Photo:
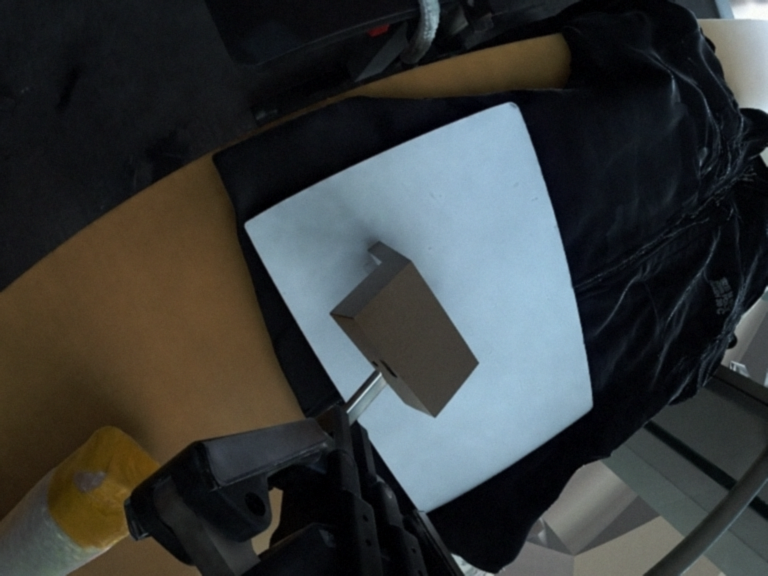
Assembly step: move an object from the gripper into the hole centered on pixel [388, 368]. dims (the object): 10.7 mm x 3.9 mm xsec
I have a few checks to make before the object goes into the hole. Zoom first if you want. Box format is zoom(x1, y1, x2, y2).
zoom(340, 330, 440, 430)
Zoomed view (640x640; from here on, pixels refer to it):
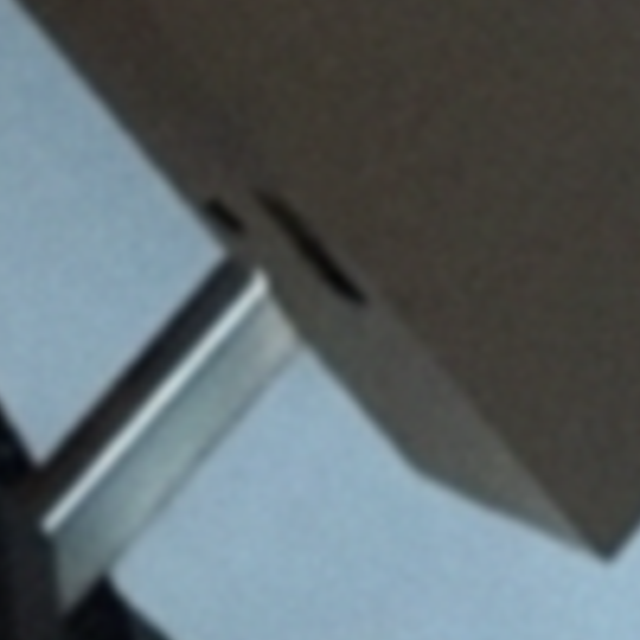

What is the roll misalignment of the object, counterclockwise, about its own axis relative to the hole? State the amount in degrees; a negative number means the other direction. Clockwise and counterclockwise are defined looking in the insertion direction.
-21

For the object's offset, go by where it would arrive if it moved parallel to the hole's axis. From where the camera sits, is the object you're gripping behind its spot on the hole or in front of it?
In front

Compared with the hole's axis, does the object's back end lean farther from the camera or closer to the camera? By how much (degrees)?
0°
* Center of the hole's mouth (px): [309, 247]
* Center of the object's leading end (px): [270, 294]
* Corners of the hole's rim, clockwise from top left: [244, 185], [283, 199], [374, 309], [334, 293]
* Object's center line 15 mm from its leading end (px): [139, 444]
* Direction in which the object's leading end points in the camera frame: [0.63, -0.67, 0.39]
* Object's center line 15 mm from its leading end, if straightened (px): [134, 440]
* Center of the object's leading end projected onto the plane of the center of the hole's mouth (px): [321, 238]
